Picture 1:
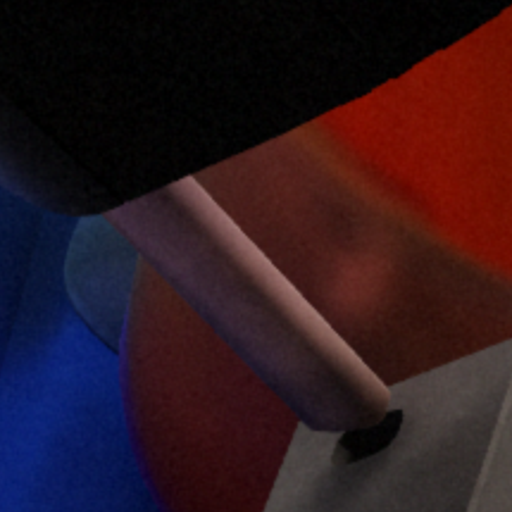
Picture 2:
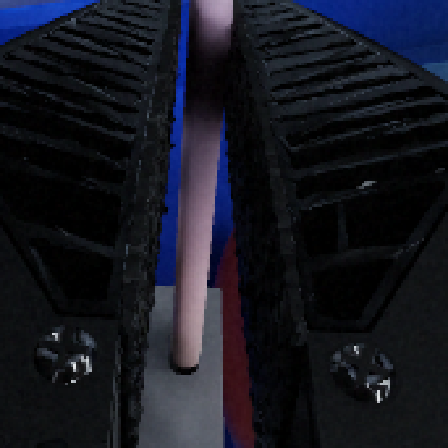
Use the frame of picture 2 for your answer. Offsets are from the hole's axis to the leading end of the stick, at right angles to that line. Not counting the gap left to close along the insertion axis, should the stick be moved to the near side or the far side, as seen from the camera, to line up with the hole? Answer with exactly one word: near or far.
far
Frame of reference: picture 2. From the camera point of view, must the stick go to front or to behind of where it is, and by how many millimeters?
To behind, 2 mm
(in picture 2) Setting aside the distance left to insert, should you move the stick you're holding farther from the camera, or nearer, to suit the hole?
Farther
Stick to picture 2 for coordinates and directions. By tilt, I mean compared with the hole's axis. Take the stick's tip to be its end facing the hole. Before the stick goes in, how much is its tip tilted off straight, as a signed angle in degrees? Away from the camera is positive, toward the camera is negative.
+12°
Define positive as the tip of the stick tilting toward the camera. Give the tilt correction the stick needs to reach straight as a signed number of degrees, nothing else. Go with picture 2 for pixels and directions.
12
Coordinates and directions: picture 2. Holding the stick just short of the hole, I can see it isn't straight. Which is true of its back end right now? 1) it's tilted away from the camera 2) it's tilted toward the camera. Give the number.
2
